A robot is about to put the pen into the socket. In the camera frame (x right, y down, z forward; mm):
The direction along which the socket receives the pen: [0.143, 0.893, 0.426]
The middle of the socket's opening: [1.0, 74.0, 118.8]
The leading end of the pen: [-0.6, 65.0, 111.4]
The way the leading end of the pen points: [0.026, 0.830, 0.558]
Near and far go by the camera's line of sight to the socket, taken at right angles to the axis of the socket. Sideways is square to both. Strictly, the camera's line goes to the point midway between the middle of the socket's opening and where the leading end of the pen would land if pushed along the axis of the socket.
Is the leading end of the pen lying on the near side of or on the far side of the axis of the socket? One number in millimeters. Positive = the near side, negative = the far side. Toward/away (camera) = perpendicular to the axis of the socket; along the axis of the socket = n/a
2.7

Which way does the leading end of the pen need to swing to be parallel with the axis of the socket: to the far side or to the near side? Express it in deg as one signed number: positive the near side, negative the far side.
10

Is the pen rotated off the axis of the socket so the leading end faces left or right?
left
